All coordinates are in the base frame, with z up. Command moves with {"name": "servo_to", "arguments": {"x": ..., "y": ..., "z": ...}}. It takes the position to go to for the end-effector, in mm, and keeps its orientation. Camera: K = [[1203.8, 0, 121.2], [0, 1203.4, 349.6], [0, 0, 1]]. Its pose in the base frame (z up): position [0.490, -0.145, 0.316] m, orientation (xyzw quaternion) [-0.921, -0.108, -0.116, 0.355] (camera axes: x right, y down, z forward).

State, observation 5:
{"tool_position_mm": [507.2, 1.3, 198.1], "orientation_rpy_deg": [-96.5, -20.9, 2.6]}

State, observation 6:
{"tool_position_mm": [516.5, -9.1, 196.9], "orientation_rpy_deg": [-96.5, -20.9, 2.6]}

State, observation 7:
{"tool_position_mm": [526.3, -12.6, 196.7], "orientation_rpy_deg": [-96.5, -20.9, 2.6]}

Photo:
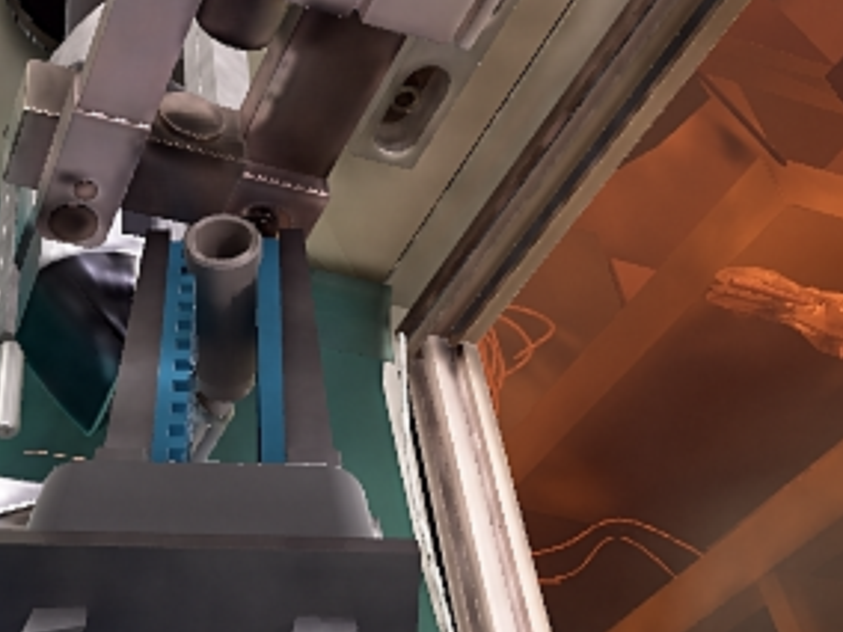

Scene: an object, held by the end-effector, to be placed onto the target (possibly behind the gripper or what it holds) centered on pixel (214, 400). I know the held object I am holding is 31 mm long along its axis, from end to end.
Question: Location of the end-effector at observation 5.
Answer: [507.2, 1.3, 198.1]
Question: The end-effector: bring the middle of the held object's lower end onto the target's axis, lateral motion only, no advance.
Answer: {"name": "servo_to", "arguments": {"x": 526.2, "y": -13.4, "z": 196.7}}
